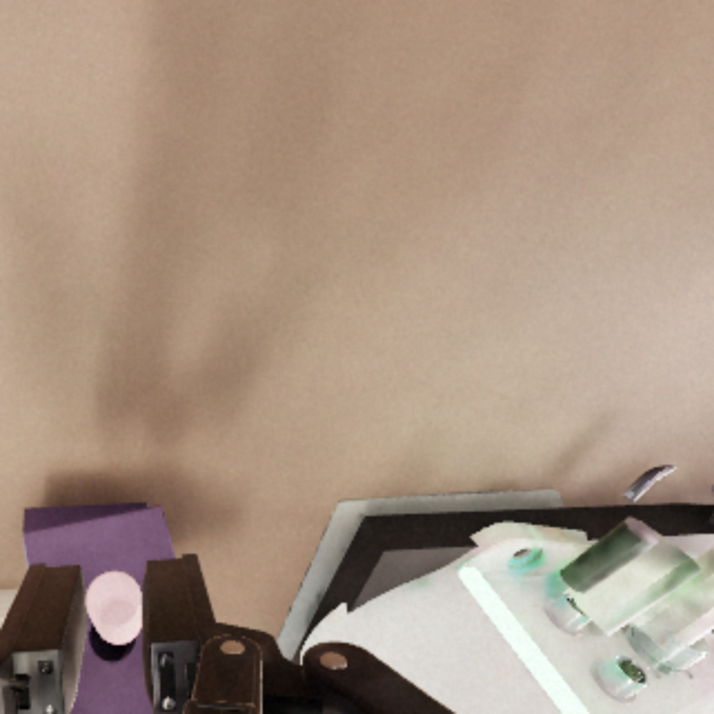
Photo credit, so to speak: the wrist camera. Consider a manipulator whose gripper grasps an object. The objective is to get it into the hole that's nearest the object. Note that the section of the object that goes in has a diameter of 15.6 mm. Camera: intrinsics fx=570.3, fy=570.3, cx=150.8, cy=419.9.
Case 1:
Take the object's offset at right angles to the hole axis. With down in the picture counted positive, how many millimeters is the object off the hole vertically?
-3 mm
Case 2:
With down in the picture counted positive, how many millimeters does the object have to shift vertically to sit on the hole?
3 mm
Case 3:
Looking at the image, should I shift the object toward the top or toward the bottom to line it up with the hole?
Shift it toward the bottom of the image.
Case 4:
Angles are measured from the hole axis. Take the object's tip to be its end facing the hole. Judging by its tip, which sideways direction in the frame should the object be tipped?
Left
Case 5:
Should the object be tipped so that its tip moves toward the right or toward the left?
Its tip should move toward the left.
